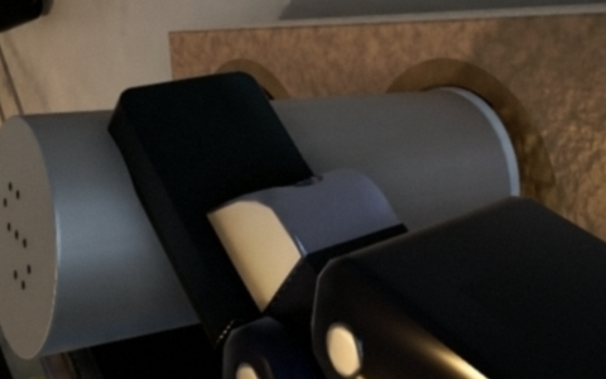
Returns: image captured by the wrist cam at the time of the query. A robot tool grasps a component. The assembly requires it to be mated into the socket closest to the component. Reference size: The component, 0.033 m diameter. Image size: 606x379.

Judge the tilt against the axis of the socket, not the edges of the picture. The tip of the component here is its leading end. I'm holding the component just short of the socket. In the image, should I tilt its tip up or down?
Up

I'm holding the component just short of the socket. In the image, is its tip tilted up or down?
Down

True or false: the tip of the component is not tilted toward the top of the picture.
True

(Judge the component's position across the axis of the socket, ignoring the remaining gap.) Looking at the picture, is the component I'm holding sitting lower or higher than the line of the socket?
higher

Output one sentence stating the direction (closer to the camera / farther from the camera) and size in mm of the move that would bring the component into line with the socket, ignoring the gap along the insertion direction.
Move it 4.6 mm farther from the camera.

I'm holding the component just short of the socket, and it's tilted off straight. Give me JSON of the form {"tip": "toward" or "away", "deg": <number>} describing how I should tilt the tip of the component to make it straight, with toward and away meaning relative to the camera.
{"tip": "away", "deg": 3}

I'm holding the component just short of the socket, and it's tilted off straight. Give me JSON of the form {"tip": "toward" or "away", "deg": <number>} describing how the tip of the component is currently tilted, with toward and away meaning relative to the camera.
{"tip": "toward", "deg": 3}
